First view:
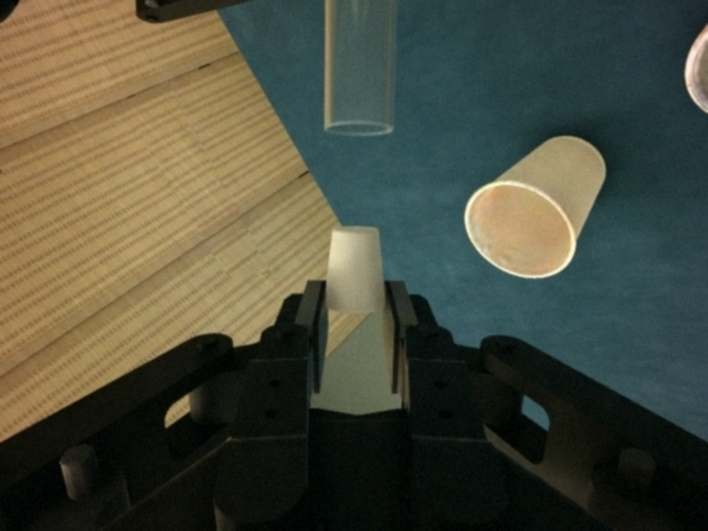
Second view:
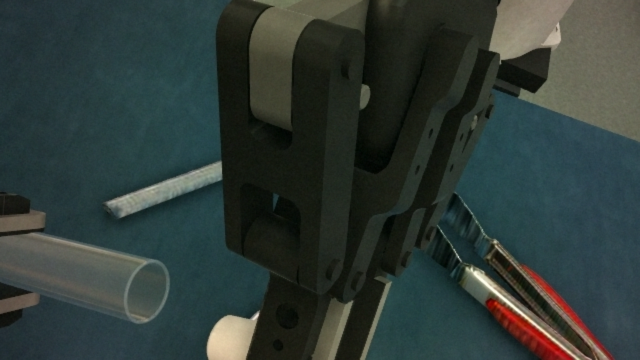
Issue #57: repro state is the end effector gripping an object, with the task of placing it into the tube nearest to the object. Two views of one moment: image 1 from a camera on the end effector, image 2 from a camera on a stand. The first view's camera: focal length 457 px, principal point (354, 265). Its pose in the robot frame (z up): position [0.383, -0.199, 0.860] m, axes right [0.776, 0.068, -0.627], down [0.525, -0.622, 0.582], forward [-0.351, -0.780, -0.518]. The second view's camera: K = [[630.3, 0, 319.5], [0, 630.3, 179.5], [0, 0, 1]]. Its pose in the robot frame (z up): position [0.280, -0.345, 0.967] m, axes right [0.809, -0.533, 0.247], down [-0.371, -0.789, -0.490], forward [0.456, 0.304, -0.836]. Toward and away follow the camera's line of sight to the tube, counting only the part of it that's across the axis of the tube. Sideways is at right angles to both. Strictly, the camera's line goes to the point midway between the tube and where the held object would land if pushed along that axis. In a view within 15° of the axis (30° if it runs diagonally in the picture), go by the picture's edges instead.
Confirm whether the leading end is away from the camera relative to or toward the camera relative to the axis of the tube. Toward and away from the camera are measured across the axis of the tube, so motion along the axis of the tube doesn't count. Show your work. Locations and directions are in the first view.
The first view: leading end at (355, 228), tube at (359, 130)
The second view: leading end at (220, 338), tube at (149, 292)
Let g be the gap along the axis, d the offset away from the first view's camera, and s the offset to the right in the first view
s ≈ -0.6 mm
In the first view it looks 30.8 mm out along the axis: 0.99 g + 0.17 d = 30.8
In the second view it looks 7.8 mm across the axis (down is positive): 0.93 d - 0.36 s = 7.8
Solving: g = 29.7 mm, d = 8.2 mm
Answer: Away
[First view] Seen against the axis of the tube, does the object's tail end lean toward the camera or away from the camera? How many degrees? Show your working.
Leading end at (355, 228)
20 mm back along its center line: (354, 287)
If it were straight, that would be at (354, 288)
The difference has a component of 0.8 px away from the camera
At about 0.5 px/mm, that's 0.8 / 0.5 = 1.6 mm
Its tail end leans asin(1.6 / 20) = 5° that way, so its leading end points toward the camera
Answer: Away, 5°
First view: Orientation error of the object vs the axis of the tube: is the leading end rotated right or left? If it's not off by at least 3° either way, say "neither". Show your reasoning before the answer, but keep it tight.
Leading end at (355, 228)
20 mm back along its center line: (354, 287)
If it were straight, that would be at (354, 288)
The difference has a component of 0.1 px right
At about 2.99 px/mm, that's 0.1 / 2.99 = 0.0 mm
Its tail end leans asin(0.0 / 20) = 0° that way
Answer: neither
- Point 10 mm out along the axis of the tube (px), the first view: (358, 164)
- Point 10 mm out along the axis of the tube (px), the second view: (173, 298)
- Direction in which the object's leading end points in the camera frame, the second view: [-0.88, -0.20, 0.43]
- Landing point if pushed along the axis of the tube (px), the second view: (145, 316)
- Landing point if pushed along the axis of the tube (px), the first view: (357, 135)
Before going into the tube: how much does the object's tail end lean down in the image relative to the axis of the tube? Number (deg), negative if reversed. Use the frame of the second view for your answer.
4
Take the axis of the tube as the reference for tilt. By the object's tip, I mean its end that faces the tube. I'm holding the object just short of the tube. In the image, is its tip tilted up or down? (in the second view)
Up
